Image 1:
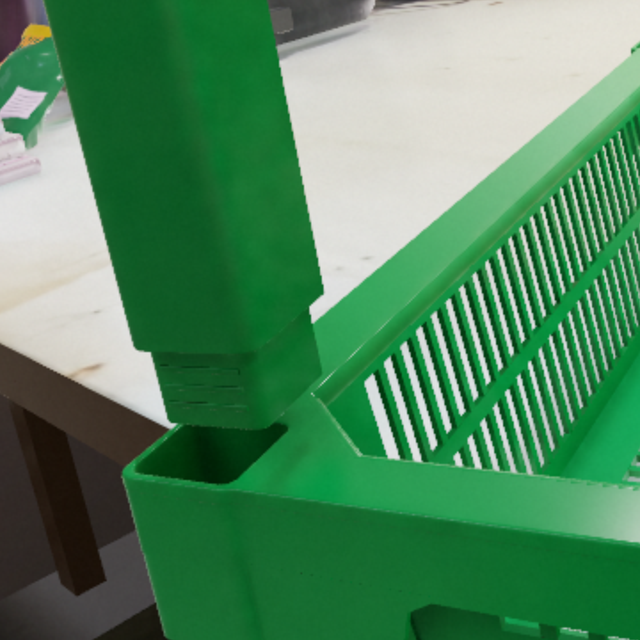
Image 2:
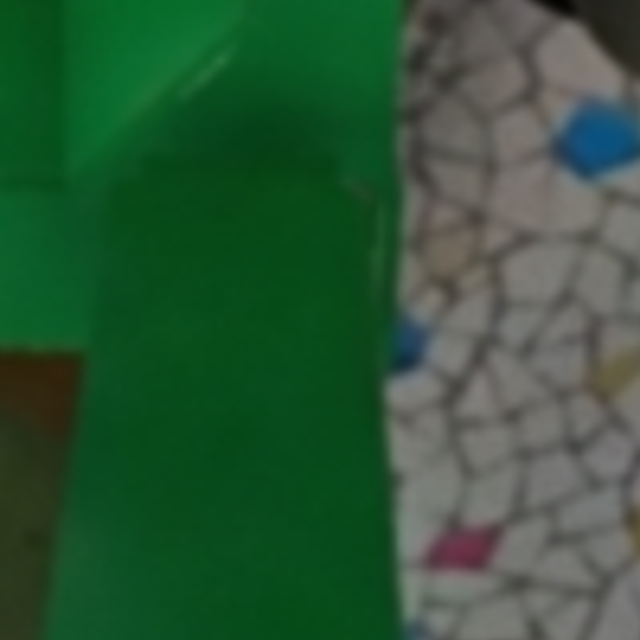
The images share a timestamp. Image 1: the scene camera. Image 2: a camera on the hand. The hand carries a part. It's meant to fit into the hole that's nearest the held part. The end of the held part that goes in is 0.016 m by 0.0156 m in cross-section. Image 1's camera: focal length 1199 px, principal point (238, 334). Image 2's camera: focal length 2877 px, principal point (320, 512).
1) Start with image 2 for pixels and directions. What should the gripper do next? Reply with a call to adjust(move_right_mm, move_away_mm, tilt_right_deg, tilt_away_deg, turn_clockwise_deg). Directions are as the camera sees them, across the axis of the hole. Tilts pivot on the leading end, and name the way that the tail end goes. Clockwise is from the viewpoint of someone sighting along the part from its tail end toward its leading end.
adjust(3.2, 4.6, 0, -1, 1)
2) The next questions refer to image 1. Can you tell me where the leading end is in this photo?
(244, 399)
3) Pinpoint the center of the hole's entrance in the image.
(211, 449)
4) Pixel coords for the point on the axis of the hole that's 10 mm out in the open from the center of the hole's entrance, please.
(196, 381)
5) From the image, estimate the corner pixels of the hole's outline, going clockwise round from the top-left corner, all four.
(128, 472), (195, 416), (293, 426), (229, 486)
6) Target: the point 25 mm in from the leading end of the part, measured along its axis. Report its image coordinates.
(202, 219)
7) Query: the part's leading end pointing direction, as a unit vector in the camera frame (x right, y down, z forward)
[0.21, 0.91, 0.35]
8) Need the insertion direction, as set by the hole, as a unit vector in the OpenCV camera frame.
[0.19, 0.91, 0.36]
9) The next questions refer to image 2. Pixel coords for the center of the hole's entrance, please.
(282, 275)
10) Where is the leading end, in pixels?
(243, 247)
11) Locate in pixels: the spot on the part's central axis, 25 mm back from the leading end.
(239, 373)
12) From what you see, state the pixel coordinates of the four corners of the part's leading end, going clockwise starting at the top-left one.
(142, 151), (344, 153), (341, 339), (145, 338)
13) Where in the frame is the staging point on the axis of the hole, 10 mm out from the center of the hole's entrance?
(282, 320)
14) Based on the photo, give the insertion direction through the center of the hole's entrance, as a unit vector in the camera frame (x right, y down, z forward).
[-0.01, -0.42, 0.91]
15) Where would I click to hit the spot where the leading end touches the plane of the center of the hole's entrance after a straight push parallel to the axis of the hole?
(244, 221)
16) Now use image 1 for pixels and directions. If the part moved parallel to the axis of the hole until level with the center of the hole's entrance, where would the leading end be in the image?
(252, 440)
